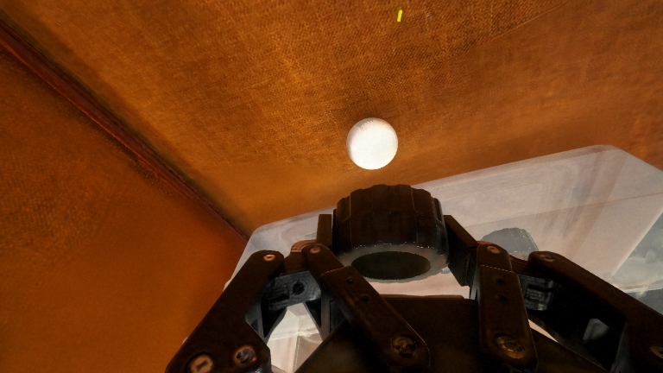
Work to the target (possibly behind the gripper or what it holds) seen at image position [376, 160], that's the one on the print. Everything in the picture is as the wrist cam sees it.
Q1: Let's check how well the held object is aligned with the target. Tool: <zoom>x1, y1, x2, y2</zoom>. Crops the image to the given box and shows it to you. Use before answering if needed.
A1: <zoom>290, 110, 470, 290</zoom>
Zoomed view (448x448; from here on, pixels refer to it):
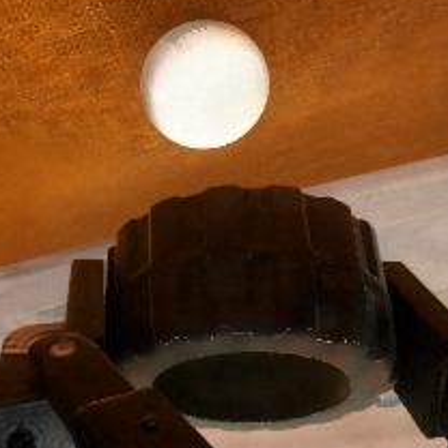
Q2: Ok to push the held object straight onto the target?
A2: Not yet. Swing the held object's back end 8° right and 5° closer to the camera, pivoting on its leading end. Move the held object 2.6 mm right and 3.3 mm closer to the camera. Then guide it straight on.
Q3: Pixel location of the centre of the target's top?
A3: (214, 126)
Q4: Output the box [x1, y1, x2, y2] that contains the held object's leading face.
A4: [106, 180, 377, 317]
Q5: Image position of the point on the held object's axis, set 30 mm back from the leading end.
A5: (248, 383)
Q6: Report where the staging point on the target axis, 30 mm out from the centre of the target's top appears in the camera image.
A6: (236, 207)
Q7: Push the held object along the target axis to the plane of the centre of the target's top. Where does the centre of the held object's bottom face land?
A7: (207, 137)
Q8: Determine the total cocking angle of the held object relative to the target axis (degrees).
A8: 10°
